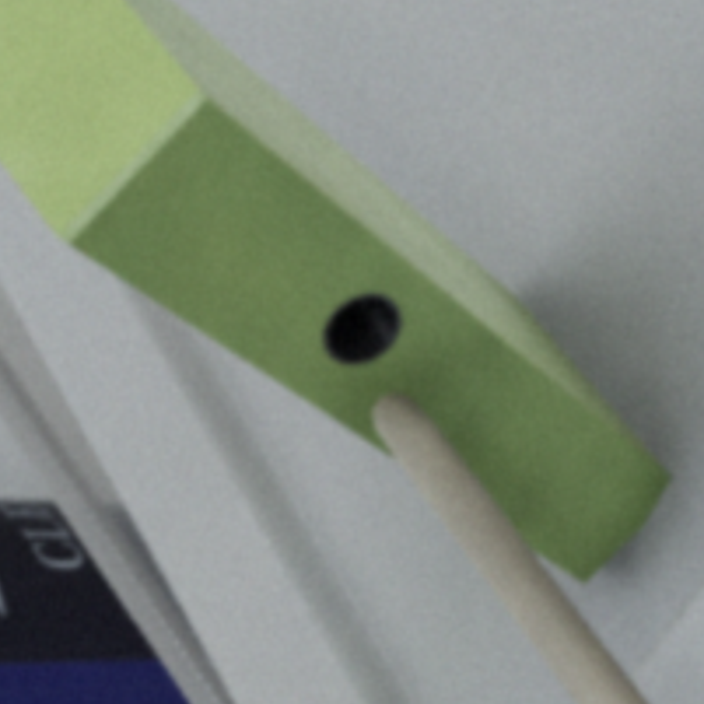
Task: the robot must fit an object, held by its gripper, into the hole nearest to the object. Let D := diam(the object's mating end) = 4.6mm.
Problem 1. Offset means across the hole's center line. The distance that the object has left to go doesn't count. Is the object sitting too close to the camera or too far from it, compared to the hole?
Too far
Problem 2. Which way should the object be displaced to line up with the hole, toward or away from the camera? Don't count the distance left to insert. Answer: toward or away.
toward
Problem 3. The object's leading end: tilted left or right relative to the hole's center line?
Right
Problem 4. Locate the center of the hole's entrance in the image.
(362, 329)
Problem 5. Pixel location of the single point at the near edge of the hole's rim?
(344, 307)
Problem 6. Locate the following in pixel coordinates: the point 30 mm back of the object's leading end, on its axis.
(560, 634)
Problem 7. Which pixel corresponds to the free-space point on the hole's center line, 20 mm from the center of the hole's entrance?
(486, 479)
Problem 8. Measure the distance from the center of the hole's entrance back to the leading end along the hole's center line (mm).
1.5 mm
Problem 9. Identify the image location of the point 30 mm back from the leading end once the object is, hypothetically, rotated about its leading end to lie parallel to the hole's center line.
(574, 632)
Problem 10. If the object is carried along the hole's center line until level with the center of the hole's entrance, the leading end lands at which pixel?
(381, 396)
